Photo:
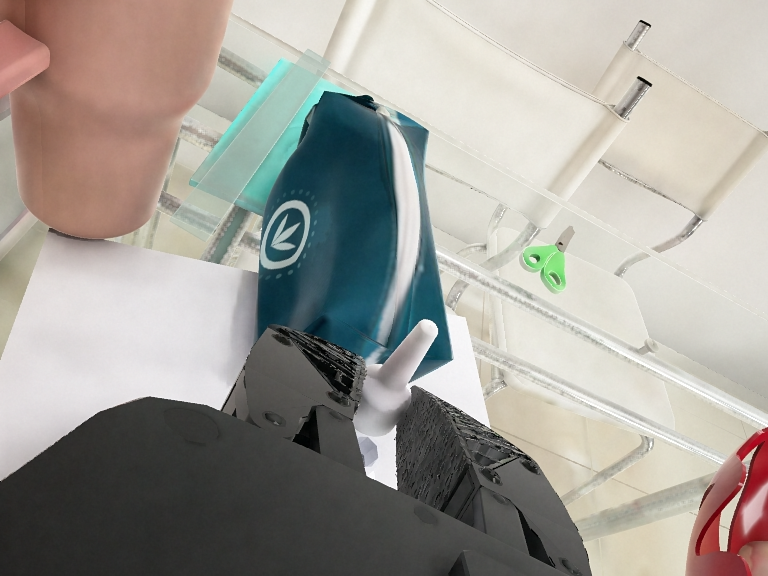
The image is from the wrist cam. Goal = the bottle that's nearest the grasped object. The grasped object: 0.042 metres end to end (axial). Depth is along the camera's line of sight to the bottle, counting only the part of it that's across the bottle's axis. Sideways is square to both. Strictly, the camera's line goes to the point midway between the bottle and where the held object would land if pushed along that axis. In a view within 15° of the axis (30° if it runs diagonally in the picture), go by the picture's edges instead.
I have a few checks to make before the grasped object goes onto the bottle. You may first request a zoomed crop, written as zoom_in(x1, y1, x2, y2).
zoom_in(230, 290, 450, 510)
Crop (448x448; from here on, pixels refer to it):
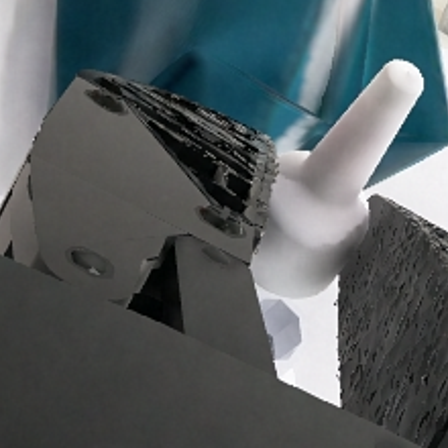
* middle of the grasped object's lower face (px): (279, 250)
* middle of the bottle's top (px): (272, 328)
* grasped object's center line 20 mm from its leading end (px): (335, 172)
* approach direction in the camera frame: [-0.44, 0.56, 0.70]
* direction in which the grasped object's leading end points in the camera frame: [-0.44, 0.71, 0.54]
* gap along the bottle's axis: 23.6 mm
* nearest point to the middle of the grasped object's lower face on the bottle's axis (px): (333, 279)
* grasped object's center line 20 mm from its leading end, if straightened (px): (336, 196)
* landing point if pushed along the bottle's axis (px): (223, 302)
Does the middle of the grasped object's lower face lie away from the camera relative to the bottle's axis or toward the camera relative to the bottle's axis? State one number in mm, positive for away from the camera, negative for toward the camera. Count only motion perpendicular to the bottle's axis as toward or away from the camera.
-4.5
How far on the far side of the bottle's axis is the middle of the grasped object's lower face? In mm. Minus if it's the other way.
-4.5
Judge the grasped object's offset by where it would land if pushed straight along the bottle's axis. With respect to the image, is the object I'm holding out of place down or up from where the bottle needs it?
up
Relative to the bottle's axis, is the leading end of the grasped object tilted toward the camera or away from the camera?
toward
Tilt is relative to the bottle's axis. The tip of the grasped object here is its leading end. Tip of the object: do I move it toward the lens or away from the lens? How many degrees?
Away from the lens, 9°
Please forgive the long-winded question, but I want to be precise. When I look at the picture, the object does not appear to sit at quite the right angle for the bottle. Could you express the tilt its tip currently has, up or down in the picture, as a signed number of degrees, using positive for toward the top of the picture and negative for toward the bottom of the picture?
-8°
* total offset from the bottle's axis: 10.2 mm
